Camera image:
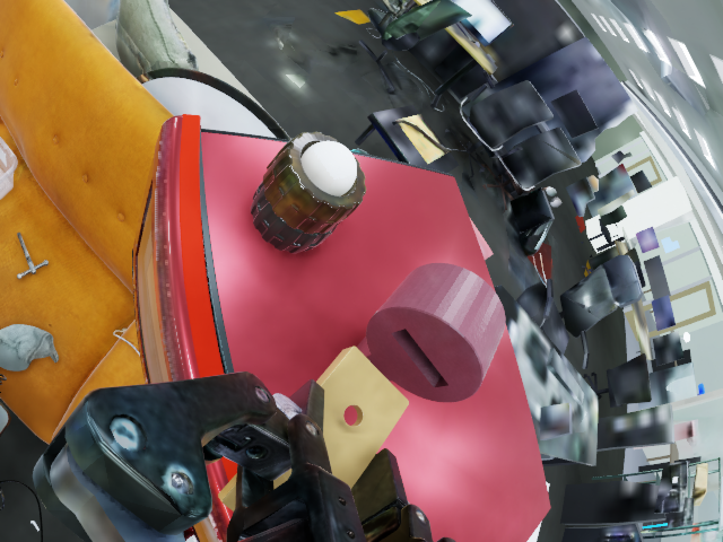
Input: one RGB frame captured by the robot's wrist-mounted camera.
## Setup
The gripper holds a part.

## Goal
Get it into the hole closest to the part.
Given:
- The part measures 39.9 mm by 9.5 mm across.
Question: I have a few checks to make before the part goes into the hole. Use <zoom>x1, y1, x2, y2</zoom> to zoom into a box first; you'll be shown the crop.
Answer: <zoom>230, 290, 480, 540</zoom>
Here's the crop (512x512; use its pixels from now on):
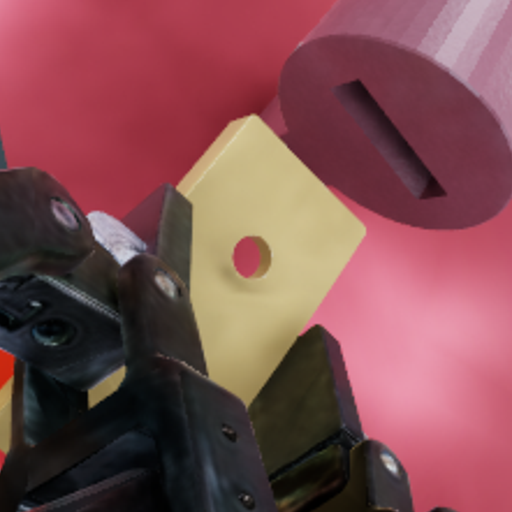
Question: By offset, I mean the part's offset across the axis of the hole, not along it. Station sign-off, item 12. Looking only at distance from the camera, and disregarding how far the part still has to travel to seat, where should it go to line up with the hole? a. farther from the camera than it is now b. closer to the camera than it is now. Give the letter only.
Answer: a
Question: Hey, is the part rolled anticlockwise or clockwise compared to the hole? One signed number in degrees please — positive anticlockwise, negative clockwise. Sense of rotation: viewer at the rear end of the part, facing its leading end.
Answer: 3
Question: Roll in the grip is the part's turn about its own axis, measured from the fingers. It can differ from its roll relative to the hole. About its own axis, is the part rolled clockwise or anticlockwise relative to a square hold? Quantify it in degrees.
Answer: 1 deg clockwise
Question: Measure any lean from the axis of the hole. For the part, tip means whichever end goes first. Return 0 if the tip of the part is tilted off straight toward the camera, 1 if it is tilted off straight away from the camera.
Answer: 0
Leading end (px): (302, 175)
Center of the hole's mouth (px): (390, 143)
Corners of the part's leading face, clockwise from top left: (233, 118), (254, 111), (369, 229), (344, 231)
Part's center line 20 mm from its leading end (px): (253, 242)
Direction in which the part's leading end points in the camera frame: [0.55, -0.58, 0.61]
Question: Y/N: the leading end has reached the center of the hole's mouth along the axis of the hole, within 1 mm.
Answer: No
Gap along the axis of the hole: 28.0 mm
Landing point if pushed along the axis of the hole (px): (359, 98)
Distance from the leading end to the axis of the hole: 15.7 mm
